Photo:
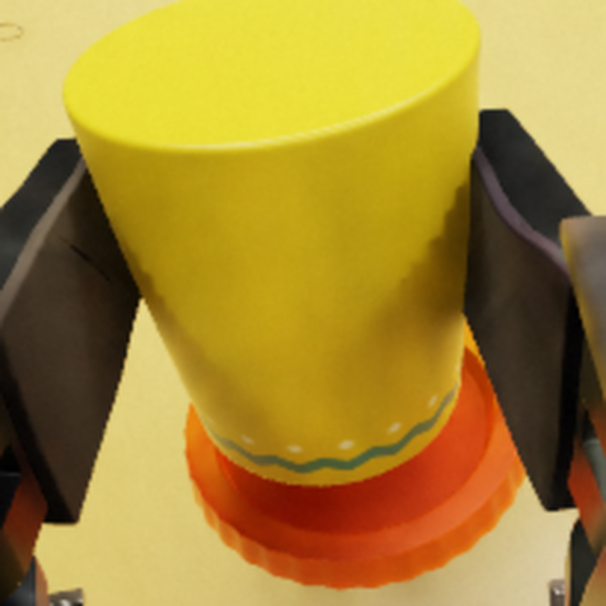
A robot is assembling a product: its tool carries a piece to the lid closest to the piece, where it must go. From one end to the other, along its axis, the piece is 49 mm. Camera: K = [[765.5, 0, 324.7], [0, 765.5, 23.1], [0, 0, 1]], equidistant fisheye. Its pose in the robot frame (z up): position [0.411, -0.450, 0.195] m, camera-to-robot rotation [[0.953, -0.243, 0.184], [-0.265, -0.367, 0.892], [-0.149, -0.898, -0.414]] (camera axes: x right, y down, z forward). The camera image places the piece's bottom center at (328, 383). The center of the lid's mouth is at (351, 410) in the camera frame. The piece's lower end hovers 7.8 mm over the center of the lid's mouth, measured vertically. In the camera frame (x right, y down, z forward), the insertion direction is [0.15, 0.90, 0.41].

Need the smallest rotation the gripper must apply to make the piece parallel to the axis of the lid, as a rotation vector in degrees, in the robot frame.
[4, -2, 0]

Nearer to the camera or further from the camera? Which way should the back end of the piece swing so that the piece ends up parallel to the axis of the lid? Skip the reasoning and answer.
Nearer

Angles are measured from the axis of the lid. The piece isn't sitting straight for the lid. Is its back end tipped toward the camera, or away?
Away

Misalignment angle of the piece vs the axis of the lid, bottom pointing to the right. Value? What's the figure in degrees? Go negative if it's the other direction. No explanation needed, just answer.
-2

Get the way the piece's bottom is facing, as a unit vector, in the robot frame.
[-0.04, -0.06, -1.00]

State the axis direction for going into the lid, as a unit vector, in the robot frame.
[0.00, 0.00, -1.00]

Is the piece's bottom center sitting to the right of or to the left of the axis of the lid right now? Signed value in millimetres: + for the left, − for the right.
2

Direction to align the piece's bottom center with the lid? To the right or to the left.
Right
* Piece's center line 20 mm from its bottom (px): (306, 269)
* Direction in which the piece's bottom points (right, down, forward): [0.12, 0.93, 0.35]
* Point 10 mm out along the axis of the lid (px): (341, 367)
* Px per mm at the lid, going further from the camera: 5.6
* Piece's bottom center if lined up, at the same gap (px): (343, 377)
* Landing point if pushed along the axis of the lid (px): (336, 416)
